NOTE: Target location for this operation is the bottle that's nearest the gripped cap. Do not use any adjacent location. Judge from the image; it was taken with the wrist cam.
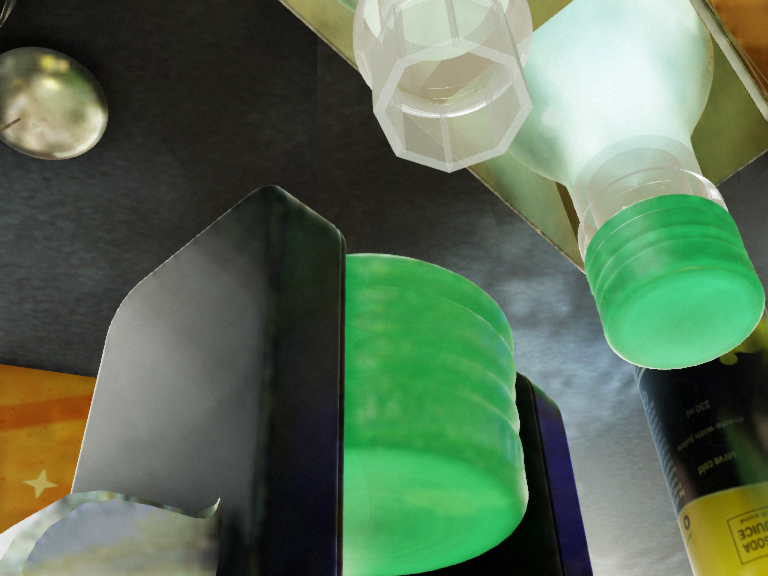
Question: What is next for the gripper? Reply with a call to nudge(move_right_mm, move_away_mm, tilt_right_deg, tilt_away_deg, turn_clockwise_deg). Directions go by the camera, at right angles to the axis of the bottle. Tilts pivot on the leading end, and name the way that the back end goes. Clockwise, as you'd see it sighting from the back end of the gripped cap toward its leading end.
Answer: nudge(11.2, 5.6, 2, -5, 0)
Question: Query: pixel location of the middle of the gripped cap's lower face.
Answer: x=368, y=335
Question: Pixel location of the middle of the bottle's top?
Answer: x=453, y=109
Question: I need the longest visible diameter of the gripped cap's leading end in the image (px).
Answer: 280 px
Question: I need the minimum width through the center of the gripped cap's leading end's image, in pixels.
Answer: 166 px
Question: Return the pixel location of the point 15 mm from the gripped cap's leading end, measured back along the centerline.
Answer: x=367, y=487
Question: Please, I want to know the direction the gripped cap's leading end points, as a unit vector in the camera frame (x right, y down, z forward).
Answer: [-0.01, -0.77, 0.64]
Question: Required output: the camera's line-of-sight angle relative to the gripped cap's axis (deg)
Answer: 54 deg
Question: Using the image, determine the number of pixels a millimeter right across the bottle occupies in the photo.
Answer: 7.9
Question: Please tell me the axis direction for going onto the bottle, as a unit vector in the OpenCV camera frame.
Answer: [-0.03, -0.71, 0.70]
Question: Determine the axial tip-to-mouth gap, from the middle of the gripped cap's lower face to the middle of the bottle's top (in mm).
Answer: 42.0 mm
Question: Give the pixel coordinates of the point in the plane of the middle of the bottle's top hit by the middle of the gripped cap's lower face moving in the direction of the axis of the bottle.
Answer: x=361, y=80
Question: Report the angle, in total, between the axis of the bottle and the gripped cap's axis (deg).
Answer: 6 deg
